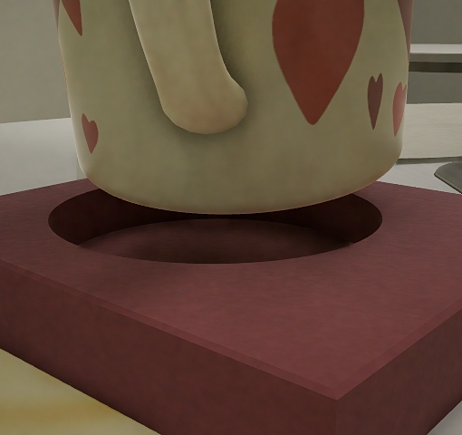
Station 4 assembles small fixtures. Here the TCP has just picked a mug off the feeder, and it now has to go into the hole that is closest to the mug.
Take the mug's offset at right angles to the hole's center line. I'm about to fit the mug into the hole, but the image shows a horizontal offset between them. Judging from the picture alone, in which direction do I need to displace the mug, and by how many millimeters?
Left, 6 mm.
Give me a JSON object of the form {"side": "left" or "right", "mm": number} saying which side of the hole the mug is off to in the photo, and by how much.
{"side": "right", "mm": 6}
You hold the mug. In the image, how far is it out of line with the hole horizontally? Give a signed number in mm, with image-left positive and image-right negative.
-6 mm
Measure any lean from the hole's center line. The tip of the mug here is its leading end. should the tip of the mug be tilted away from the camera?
no
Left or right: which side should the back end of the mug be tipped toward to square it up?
Right
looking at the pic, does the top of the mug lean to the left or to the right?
left
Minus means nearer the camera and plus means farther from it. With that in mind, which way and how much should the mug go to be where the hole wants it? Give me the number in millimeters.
-7 mm
